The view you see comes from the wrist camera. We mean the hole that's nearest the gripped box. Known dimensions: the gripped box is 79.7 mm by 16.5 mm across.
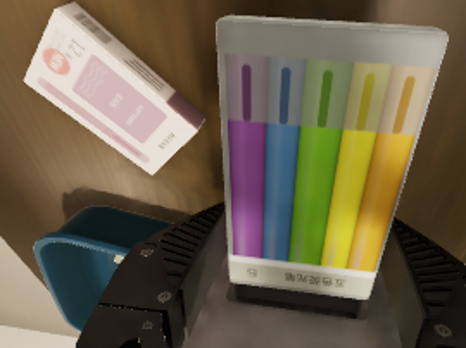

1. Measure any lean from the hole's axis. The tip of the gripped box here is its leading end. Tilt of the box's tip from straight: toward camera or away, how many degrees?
Toward, 8.5°
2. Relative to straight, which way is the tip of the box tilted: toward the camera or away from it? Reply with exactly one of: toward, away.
toward
